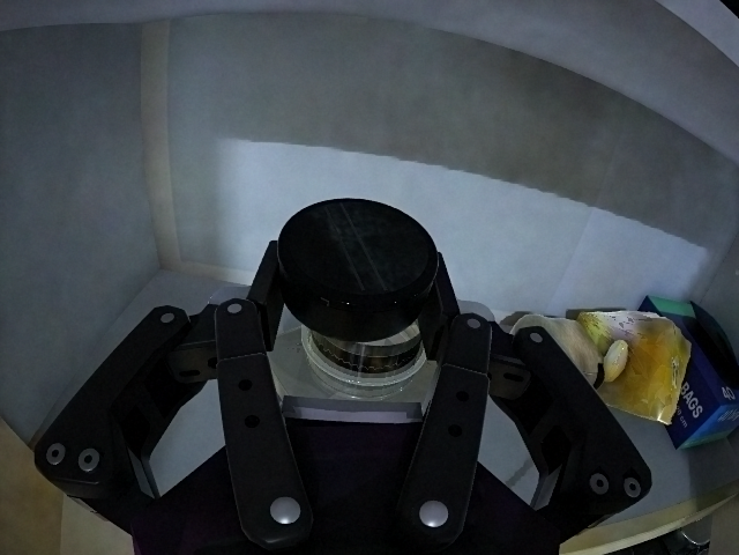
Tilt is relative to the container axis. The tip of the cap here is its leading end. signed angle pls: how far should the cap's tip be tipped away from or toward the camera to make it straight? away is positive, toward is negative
-11.4°

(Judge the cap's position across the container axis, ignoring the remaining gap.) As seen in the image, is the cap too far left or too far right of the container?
Too far left

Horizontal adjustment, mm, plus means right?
8.4 mm

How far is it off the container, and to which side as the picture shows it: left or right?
8.4 mm to the left

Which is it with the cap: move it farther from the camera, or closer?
Move it farther from the camera, 4.1 mm.

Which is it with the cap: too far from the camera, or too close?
Too close to the camera, 4.1 mm.

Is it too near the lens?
Yes
